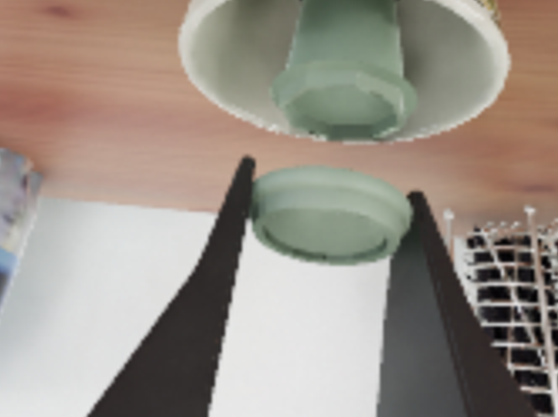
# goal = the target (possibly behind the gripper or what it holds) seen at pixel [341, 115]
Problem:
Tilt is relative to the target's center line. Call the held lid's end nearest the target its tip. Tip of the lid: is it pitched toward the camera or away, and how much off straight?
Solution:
Away, 6°
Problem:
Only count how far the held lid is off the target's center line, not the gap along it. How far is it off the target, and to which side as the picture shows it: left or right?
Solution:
1.9 mm to the left
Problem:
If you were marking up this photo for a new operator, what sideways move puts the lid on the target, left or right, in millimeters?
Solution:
Right, 1.9 mm
